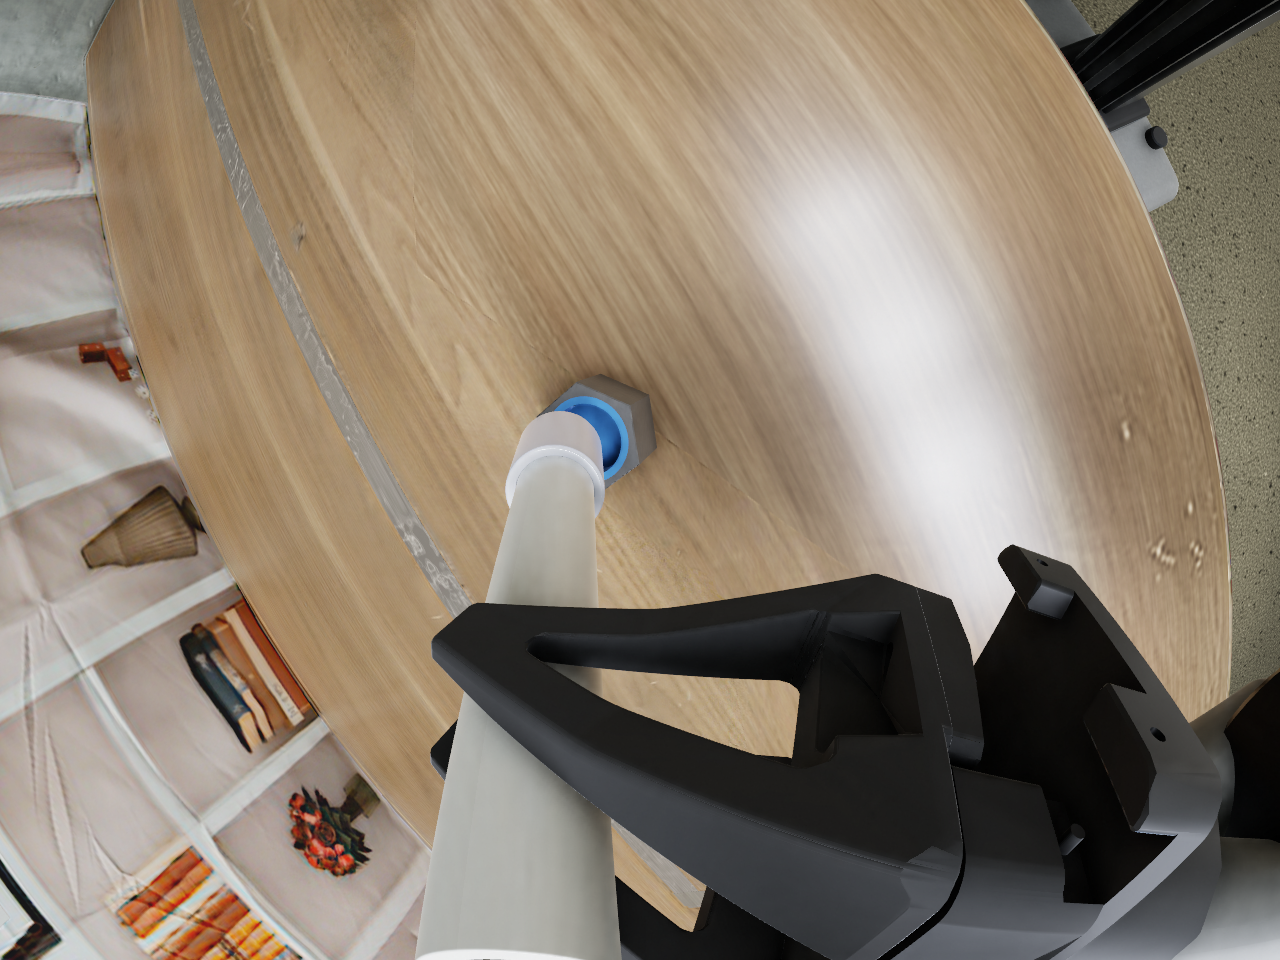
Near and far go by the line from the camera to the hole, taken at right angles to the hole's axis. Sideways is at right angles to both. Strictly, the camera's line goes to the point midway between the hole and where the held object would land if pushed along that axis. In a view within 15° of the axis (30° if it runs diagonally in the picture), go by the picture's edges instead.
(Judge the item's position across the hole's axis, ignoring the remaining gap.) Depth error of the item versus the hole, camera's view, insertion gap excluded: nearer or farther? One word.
nearer
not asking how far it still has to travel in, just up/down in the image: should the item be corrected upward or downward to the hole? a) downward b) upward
a
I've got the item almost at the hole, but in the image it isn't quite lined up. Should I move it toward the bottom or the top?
bottom
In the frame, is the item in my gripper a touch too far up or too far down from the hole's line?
up
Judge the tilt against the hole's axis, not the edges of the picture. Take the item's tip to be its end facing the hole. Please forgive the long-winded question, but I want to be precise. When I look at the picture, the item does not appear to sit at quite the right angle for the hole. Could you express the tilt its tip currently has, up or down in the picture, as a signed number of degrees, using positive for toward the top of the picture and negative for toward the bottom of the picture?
+16°
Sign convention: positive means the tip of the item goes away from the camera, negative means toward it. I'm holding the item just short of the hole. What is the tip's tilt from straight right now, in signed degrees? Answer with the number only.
15
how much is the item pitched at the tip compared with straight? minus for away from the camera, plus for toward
-15°
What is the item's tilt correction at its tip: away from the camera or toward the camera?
The tip needs 15° toward the camera.
